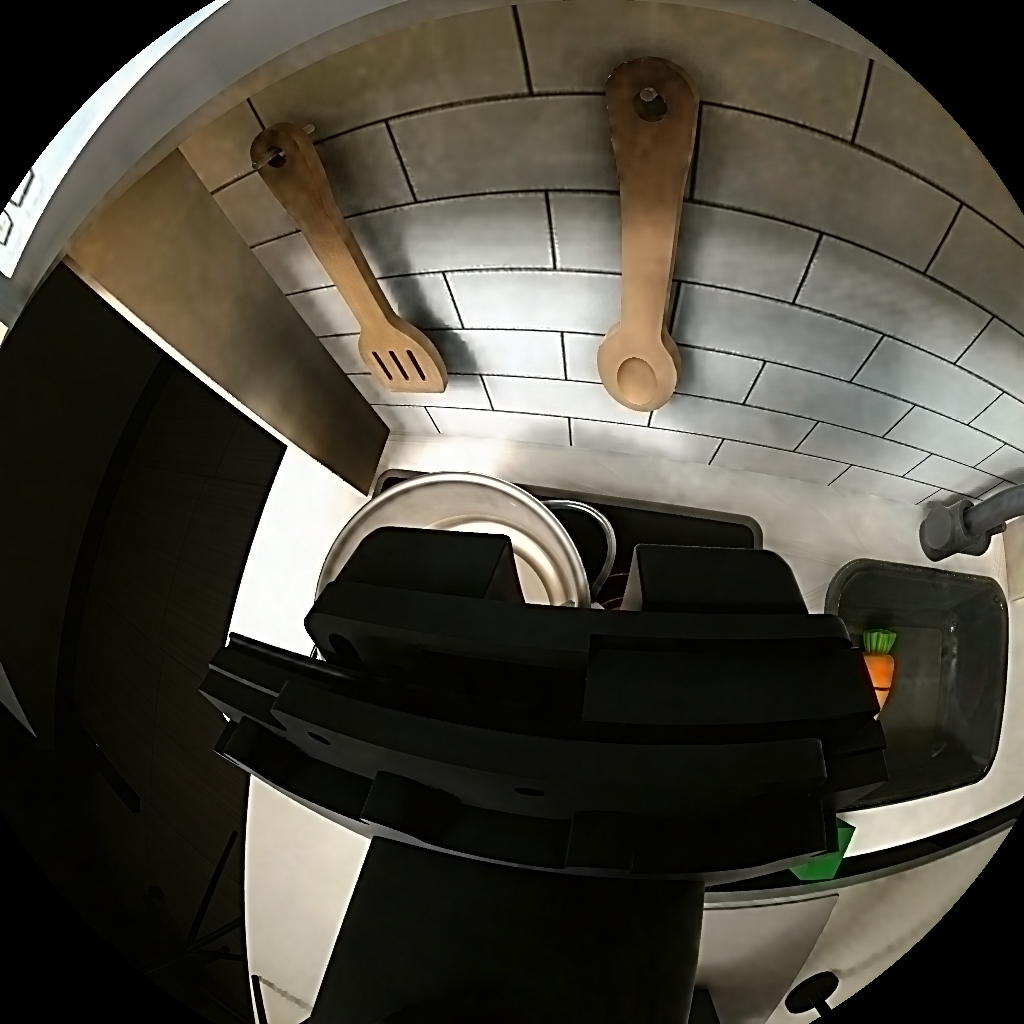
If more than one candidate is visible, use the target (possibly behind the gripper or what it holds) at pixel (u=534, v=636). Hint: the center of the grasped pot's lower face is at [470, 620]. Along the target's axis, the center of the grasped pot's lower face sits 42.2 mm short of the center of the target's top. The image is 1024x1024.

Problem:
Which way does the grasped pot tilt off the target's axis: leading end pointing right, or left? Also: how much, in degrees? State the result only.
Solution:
Right, 0.2 degrees

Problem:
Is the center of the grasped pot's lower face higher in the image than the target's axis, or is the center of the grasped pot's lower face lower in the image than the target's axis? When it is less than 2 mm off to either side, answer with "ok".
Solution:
Higher

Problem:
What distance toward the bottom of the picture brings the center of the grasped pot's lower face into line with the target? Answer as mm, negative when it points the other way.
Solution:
6.6
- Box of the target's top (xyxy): [322, 475, 754, 806]
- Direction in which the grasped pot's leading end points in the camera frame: [0.17, 0.33, 0.93]
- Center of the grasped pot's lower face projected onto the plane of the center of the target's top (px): [488, 626]
